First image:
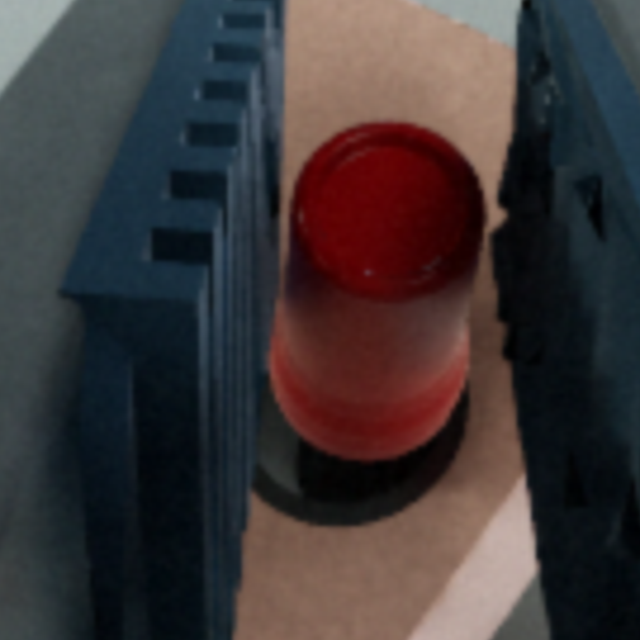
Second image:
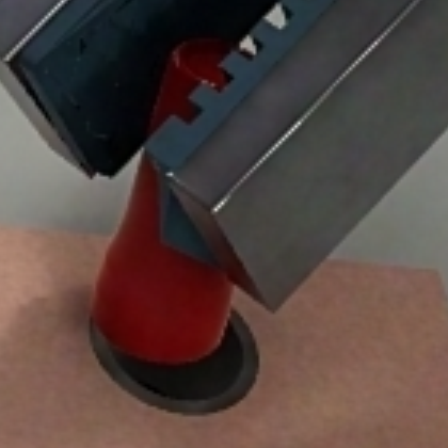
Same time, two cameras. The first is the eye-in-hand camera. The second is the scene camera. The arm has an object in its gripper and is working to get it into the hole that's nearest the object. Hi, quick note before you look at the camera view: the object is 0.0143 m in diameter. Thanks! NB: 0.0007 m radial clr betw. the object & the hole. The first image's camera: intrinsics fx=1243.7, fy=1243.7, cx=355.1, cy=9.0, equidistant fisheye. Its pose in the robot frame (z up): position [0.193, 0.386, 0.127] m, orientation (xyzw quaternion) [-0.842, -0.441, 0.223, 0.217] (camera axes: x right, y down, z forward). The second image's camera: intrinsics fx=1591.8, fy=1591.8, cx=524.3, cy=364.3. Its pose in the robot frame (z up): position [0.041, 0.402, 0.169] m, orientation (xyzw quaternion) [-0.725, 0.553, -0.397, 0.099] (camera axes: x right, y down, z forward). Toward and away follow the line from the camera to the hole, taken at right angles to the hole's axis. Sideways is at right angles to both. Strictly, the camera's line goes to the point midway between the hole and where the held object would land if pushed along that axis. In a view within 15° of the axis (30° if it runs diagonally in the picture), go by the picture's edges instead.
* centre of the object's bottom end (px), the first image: (366, 369)
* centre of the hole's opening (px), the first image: (343, 405)
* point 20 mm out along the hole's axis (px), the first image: (280, 314)
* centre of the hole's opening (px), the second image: (176, 342)
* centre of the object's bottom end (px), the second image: (157, 320)
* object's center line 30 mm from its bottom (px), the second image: (218, 85)
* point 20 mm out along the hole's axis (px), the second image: (239, 225)
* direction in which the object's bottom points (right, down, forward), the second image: [-0.33, 0.74, 0.58]
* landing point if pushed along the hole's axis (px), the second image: (149, 335)
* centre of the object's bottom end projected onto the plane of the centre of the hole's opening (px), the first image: (372, 380)
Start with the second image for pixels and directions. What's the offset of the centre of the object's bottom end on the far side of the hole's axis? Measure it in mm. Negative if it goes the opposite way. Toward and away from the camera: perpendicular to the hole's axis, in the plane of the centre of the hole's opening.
-1
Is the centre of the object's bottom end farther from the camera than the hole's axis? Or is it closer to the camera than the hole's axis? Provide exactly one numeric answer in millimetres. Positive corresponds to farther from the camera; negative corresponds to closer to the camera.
-1
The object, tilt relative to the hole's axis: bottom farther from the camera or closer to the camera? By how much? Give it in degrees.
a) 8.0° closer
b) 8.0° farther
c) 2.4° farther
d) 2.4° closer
a
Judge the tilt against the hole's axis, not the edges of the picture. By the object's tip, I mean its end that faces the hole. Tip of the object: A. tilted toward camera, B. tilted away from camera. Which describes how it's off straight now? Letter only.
A
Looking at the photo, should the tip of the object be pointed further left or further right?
It should be pointed further left.
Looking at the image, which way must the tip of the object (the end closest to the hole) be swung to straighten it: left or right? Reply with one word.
left
